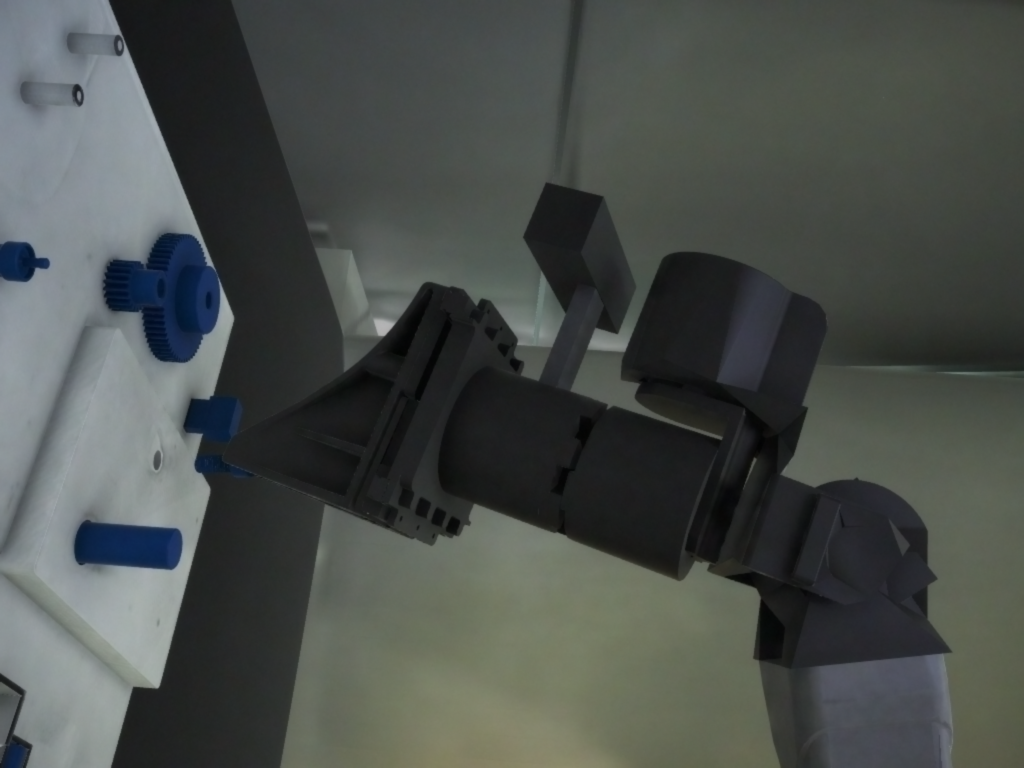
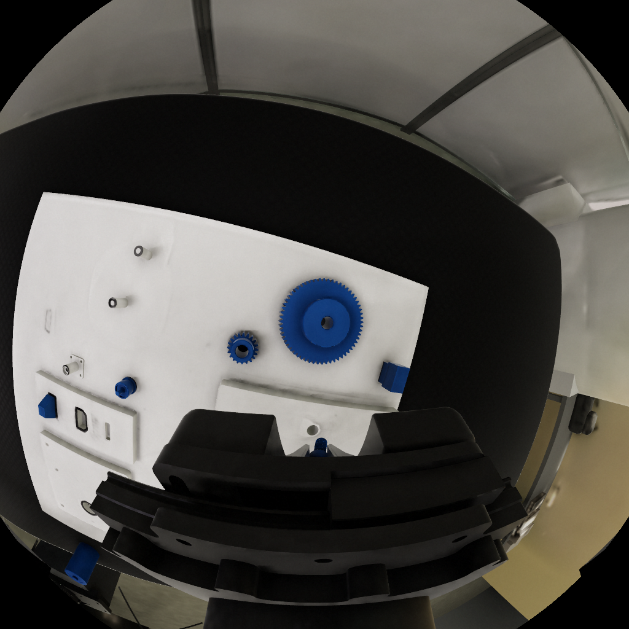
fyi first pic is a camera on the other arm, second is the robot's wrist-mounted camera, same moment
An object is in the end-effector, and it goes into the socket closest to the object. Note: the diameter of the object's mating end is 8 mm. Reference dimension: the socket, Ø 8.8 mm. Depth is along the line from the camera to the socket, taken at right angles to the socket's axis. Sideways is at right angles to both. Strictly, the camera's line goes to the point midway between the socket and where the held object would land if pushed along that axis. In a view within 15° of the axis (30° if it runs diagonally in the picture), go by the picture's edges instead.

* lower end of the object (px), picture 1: (199, 464)
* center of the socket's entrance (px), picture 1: (157, 460)
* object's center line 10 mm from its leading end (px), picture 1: (218, 463)
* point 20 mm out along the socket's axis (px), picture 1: (200, 463)
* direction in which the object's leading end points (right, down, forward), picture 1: [-0.94, 0.05, 0.35]
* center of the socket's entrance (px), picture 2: (312, 430)
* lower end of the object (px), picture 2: (321, 442)
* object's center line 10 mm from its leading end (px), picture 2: (320, 449)
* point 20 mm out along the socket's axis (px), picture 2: (319, 443)
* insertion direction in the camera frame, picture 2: [-0.23, -0.04, 0.97]
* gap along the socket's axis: 19 mm
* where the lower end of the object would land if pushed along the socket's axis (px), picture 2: (315, 430)
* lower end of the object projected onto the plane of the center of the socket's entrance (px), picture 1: (159, 461)
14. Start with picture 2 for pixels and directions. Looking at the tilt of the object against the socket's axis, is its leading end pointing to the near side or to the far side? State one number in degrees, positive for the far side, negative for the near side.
8.3
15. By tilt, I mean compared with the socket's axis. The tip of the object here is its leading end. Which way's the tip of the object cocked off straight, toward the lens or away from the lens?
Away
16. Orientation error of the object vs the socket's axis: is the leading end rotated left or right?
right
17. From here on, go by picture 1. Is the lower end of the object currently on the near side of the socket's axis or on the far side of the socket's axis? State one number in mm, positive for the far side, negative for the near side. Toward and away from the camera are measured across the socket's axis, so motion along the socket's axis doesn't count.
2
